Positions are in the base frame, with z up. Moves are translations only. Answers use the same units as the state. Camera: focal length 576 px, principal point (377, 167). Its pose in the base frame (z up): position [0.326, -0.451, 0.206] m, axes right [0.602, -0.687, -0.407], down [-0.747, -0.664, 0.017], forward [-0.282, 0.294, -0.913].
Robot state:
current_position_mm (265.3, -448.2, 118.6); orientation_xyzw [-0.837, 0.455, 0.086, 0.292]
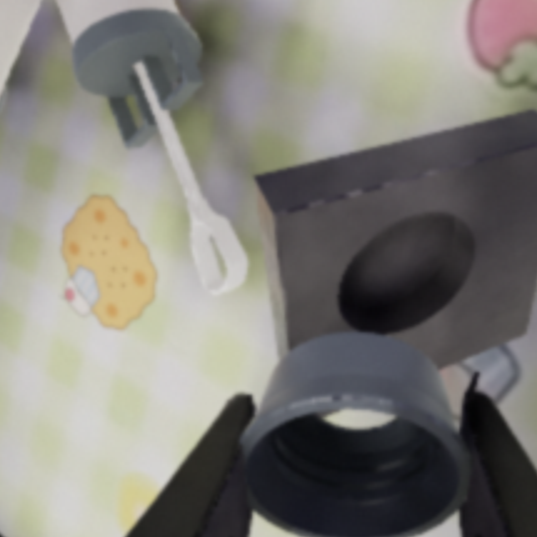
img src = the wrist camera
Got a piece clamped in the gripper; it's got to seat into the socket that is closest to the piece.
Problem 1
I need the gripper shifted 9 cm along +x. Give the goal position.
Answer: (355.3, -448.2, 118.6)
